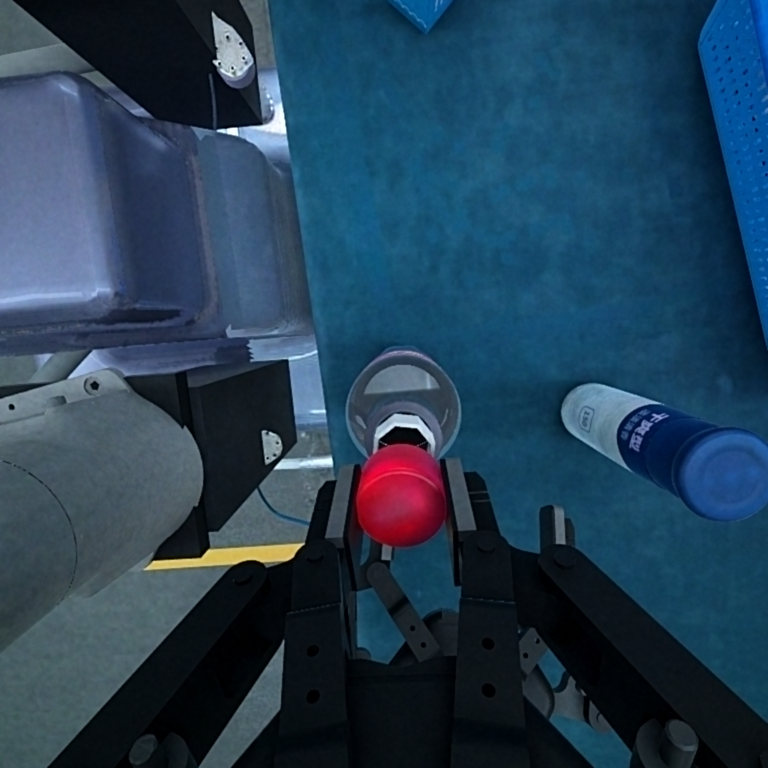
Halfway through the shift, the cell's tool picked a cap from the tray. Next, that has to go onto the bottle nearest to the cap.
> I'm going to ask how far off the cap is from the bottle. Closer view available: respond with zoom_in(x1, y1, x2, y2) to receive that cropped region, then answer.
zoom_in(290, 360, 500, 570)
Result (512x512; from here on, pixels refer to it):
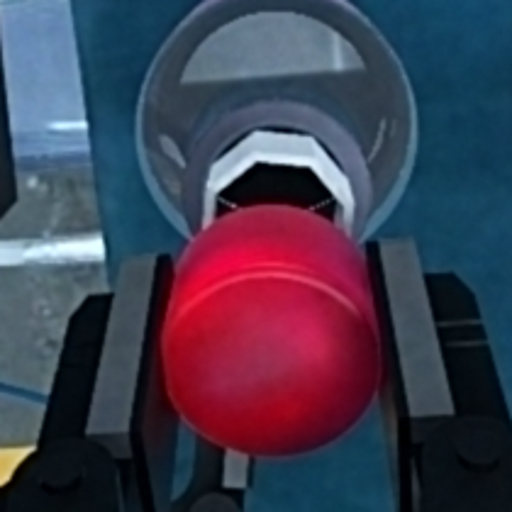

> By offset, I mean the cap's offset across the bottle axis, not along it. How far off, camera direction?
8.9 mm too far from the camera.

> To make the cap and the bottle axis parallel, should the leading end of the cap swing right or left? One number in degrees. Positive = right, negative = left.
-1

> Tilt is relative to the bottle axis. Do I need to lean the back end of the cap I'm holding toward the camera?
Yes.

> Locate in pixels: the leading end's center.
(272, 298)

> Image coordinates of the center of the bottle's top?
(276, 226)

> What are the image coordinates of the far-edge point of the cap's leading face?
(273, 387)

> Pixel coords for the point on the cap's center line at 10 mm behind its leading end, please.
(271, 331)

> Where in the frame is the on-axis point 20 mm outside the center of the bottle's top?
(277, 268)

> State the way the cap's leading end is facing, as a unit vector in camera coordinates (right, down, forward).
[0.05, -0.26, 0.96]

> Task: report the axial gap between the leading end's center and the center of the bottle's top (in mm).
6.9

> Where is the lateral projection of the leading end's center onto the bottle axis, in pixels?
(276, 239)

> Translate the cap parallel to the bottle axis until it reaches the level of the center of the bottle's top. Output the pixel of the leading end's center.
(272, 282)

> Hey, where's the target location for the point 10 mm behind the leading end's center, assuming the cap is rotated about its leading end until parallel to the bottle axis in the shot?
(272, 322)
